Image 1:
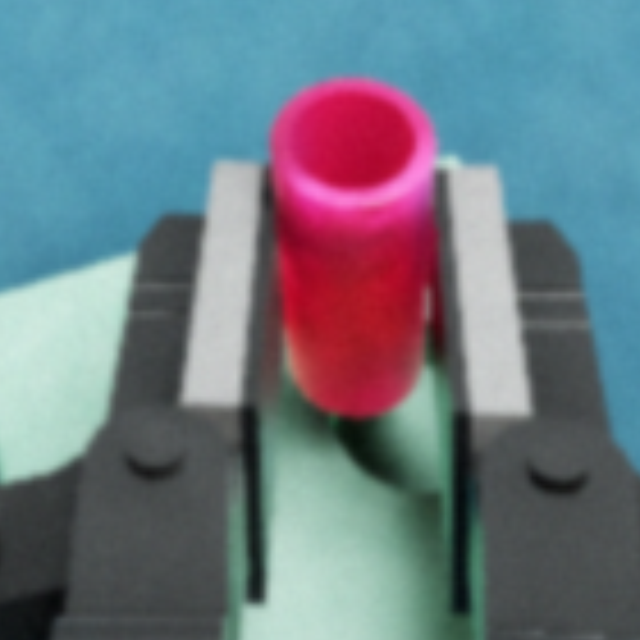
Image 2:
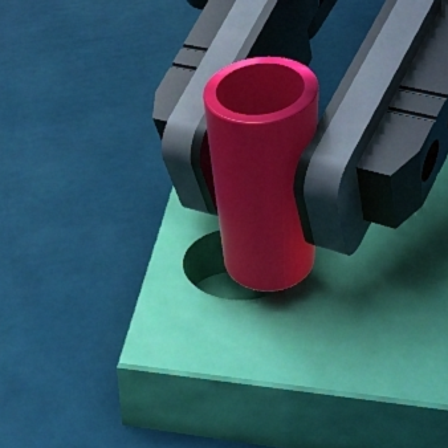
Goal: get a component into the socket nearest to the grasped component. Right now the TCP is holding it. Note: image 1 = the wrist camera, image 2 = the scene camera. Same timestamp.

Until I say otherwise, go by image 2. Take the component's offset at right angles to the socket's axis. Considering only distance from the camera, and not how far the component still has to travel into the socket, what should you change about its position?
Move it farther from the camera
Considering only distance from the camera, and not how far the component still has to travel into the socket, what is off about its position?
It is too close to the camera
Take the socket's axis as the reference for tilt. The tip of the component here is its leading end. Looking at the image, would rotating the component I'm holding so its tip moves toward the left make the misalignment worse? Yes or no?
No
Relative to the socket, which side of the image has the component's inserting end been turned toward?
Right
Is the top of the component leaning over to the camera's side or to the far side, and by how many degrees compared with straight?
To the camera's side, 5 degrees.
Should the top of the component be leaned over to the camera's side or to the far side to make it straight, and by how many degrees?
To the far side, 5 degrees.
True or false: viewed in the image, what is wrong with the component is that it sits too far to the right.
True
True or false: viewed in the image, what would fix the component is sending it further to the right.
False
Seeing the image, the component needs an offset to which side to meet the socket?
The left
